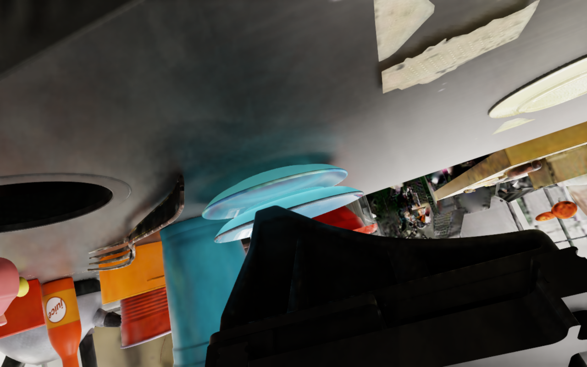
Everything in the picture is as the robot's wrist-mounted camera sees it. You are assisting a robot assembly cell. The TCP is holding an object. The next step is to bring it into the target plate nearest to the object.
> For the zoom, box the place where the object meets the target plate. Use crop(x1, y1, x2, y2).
crop(160, 70, 420, 330)
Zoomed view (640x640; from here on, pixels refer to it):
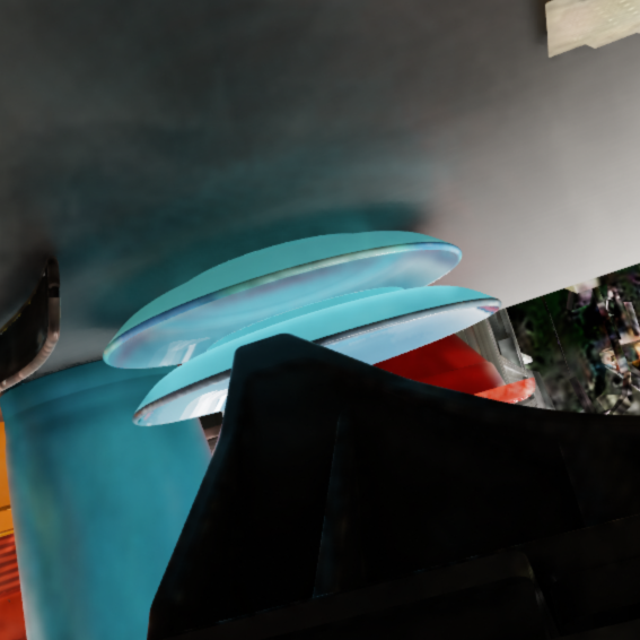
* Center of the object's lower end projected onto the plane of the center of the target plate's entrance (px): (301, 305)
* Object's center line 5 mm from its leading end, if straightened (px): (311, 339)
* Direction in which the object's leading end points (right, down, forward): [-0.30, -0.94, 0.18]
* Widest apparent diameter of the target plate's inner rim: 354 px
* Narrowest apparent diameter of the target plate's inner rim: 58 px
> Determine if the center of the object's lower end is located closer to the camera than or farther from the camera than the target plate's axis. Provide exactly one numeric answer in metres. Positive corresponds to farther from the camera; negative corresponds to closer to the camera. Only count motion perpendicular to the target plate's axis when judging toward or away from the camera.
-0.005
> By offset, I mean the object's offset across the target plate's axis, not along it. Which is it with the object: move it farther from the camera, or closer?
Move it farther from the camera, 5 mm.
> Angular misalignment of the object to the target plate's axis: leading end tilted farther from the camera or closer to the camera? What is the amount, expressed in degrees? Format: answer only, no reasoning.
0°
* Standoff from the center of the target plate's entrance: 0.005 m
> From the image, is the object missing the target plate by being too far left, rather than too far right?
No
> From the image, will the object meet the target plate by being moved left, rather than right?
Yes
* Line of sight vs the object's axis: 82°
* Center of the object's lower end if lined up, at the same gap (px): (291, 329)
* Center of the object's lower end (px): (306, 321)
